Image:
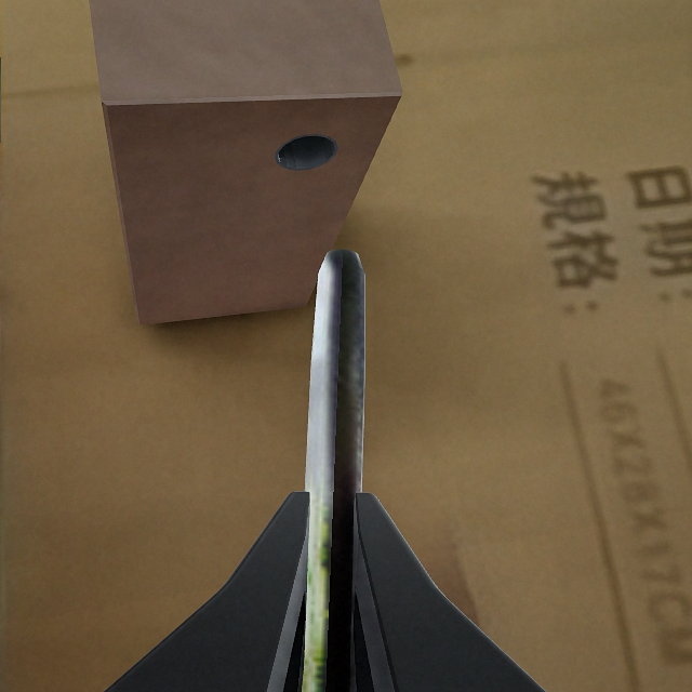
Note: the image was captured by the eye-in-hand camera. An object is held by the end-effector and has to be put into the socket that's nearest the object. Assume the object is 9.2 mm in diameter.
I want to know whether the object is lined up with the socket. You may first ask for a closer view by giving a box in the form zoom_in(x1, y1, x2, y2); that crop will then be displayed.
zoom_in(190, 100, 540, 450)
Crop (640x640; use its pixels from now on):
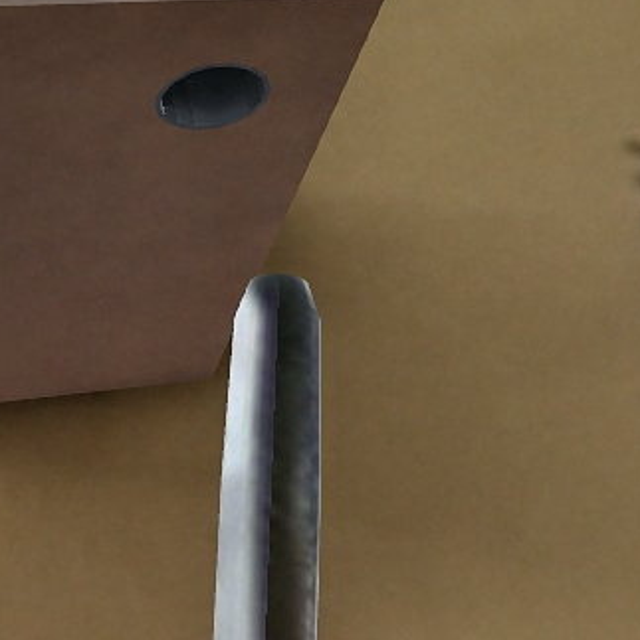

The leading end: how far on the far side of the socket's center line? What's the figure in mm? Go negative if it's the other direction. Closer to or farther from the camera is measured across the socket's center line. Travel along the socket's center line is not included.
0.4

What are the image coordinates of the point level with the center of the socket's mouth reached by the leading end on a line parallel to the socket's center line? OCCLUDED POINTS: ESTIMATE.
(238, 94)

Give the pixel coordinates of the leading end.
(279, 281)

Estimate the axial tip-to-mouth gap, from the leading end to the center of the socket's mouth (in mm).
21.2

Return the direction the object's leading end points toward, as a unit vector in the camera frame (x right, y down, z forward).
[0.03, -0.96, 0.29]

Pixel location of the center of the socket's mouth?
(213, 97)

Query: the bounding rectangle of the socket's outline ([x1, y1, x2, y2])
[160, 66, 265, 126]

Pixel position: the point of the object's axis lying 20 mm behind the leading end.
(271, 477)

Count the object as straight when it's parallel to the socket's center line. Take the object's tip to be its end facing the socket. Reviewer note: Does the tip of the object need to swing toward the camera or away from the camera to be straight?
The tip needs to swing 2° toward the camera.

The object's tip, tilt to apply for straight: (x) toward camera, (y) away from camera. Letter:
x

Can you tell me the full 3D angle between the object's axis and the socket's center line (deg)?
13
